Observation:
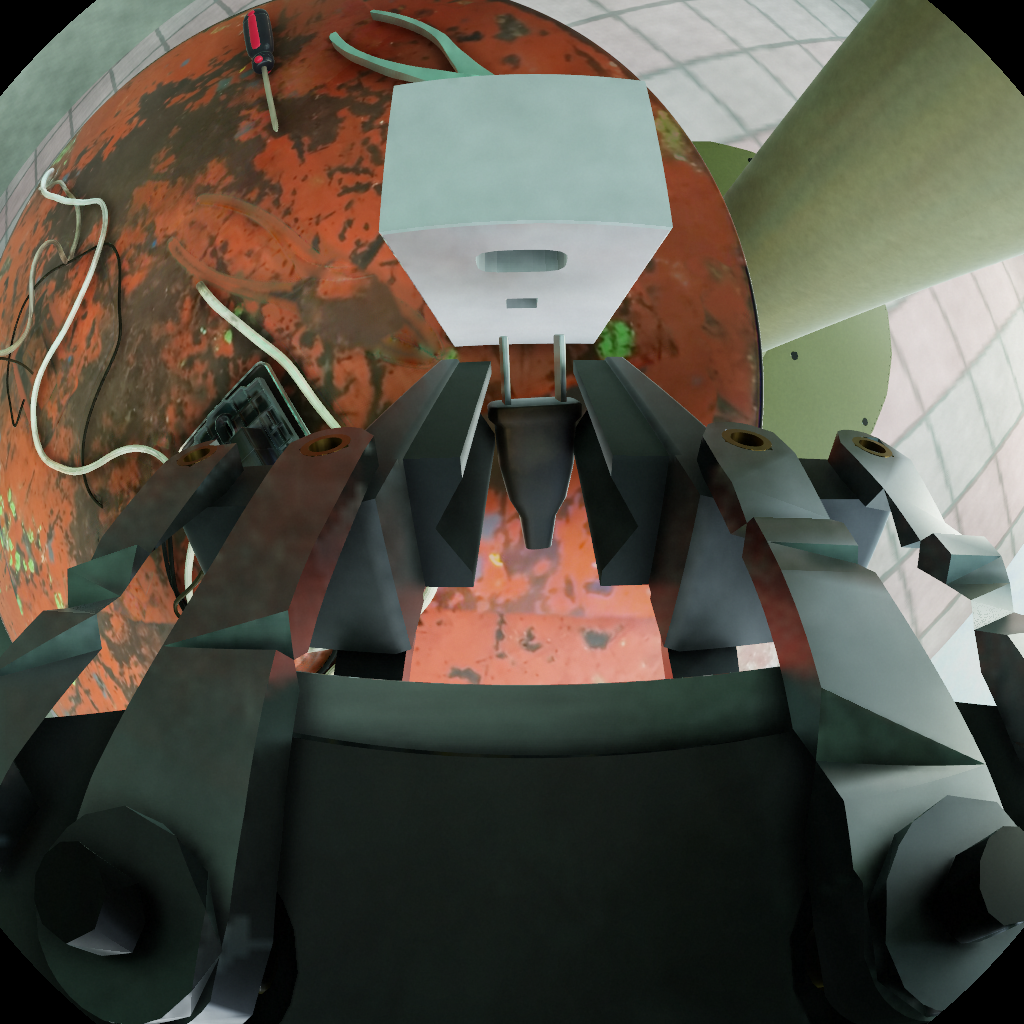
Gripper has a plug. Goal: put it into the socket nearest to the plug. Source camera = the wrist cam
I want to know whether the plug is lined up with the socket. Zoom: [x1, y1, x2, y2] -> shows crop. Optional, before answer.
[200, 110, 760, 670]
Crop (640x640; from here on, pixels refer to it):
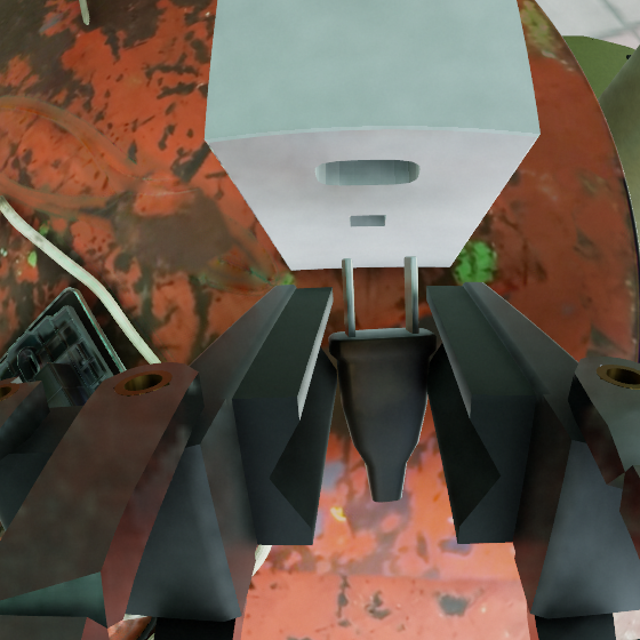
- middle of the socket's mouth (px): (367,173)
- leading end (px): (378,256)
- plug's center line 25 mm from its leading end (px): (382,374)
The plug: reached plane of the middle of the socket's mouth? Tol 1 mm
no
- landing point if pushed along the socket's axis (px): (375,165)
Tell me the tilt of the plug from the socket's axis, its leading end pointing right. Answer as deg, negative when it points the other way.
-1
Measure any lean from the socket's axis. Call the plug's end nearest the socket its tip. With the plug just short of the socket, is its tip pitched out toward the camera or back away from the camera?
Out toward the camera
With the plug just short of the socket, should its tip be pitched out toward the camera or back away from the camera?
Back away from the camera
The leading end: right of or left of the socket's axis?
right
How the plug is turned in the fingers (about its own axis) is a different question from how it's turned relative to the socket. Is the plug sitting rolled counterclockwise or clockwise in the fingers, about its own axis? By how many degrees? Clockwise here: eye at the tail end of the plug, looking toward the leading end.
10 degrees clockwise
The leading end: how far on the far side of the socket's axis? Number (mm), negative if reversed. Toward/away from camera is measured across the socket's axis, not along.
-4.4
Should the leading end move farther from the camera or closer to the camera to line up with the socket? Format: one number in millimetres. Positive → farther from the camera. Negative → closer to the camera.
4.4
